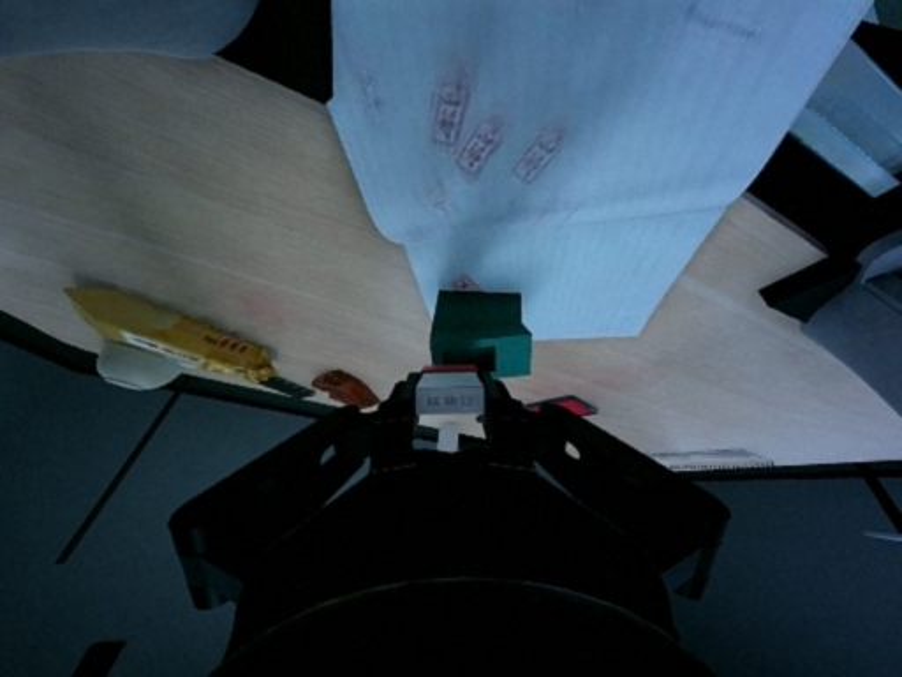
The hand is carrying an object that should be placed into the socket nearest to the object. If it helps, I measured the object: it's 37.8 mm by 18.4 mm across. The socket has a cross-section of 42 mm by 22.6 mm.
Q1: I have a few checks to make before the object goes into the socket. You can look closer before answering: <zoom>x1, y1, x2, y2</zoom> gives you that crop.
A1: <zoom>330, 300, 530, 500</zoom>
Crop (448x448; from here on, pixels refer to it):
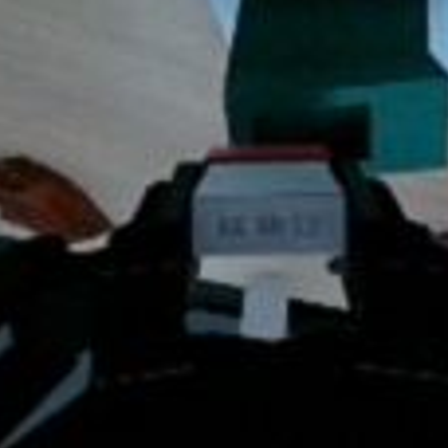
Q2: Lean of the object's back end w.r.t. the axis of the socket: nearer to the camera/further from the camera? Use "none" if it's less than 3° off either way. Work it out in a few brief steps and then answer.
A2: Leading end at (267, 173)
50 mm back along its center line: (268, 210)
If it were straight, that would be at (272, 276)
The difference has a component of 57.9 px nearer to the camera
At about 3.28 px/mm, that's 57.9 / 3.28 = 17.7 mm
Its back end leans asin(17.7 / 50) = 21° that way, so its leading end points further from the camera
=> Nearer
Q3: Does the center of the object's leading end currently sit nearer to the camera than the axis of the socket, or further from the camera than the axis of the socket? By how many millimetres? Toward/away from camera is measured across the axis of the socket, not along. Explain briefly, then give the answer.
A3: Leading end at (267, 173), socket at (312, 137)
Gap along the axis ≈ 14.8 mm
Pushed straight in, it lands at (266, 152)
Its miss has a component of 9.0 px further from the camera
Scale that way ≈ 2.49 px/mm
Offset = 9.0 / 2.49 = 3.6 mm
=> 3.6 mm further
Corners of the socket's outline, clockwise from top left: (249, 114), (370, 103), (371, 160), (256, 170)
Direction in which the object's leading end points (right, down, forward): [-0.01, -0.03, 1.00]
